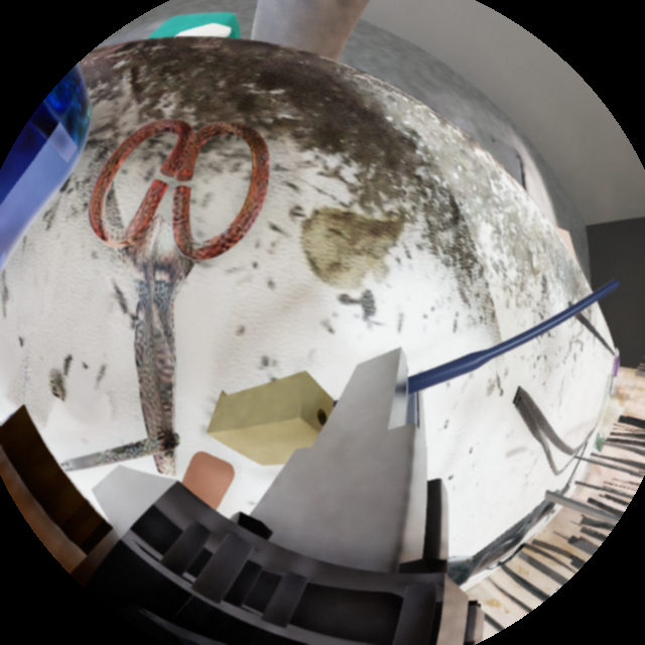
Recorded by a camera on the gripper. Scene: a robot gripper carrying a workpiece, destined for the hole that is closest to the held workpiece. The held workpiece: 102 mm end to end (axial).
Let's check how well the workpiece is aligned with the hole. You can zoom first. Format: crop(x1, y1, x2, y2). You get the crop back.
crop(270, 360, 380, 470)
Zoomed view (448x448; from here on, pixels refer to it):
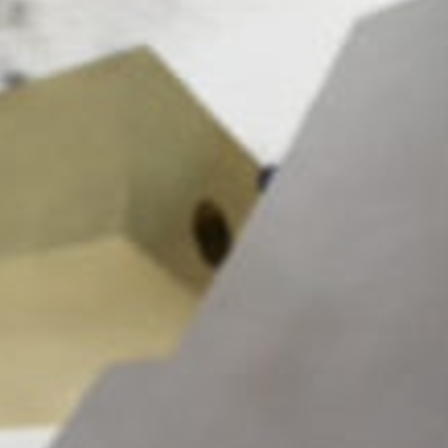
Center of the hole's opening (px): (213, 234)
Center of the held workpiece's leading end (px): (274, 193)
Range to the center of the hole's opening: 8.5 cm
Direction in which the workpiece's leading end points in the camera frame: [-0.80, 0.39, 0.45]
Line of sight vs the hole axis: 62°
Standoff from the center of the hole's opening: 5.4 mm
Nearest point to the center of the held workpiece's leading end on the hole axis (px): (270, 221)
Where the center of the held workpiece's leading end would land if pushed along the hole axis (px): (218, 207)
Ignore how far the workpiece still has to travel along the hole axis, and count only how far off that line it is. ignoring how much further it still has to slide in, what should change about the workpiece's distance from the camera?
make it closer
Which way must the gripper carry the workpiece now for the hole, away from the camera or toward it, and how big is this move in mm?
Toward the camera, 2.2 mm.
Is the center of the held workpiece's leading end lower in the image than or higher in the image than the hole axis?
Higher
